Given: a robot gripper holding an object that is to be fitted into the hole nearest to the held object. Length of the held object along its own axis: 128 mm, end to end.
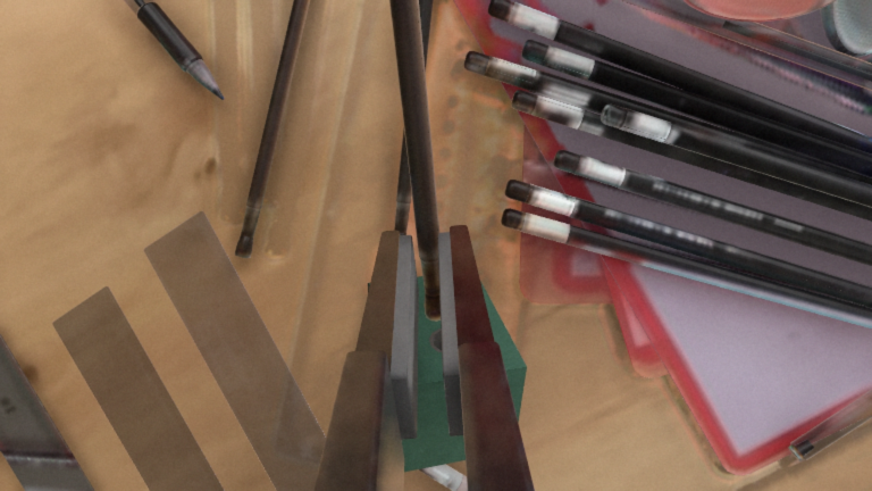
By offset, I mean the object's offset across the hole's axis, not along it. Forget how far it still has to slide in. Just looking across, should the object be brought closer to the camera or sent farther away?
farther away

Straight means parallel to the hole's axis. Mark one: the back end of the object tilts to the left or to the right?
left

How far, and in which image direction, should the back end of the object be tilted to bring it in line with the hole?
6° to the right

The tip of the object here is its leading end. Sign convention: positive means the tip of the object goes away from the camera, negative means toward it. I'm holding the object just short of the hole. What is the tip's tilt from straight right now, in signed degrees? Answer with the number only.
2

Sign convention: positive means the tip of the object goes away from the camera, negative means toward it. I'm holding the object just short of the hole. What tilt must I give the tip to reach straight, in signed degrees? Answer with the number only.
-2

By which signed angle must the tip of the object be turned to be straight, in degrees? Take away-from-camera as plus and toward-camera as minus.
-2°

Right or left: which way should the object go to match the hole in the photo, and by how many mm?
Right, 4 mm

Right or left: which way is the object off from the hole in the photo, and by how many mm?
Left, 4 mm
